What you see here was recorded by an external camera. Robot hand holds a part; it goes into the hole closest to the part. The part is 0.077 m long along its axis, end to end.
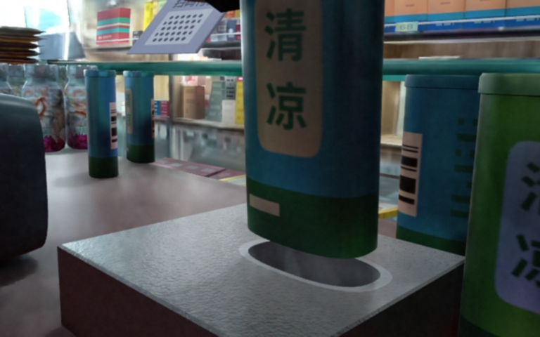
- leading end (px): (308, 233)
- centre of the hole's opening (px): (310, 260)
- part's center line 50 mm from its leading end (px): (308, 44)
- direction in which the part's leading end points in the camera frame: [0.02, 0.97, 0.24]
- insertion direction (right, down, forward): [-0.02, 0.98, 0.18]
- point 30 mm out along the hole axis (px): (314, 154)
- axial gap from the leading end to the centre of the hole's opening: 8.3 mm
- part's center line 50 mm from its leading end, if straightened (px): (315, 44)
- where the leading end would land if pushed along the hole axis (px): (307, 262)
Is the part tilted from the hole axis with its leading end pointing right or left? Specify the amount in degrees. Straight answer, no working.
right, 2°
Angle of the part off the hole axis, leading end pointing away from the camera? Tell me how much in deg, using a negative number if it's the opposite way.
4
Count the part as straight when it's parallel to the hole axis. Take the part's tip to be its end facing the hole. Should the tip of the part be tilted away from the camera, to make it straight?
No
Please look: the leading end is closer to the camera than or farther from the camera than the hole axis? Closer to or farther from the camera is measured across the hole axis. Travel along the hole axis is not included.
closer
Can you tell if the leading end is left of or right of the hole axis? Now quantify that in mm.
left, 0.8 mm
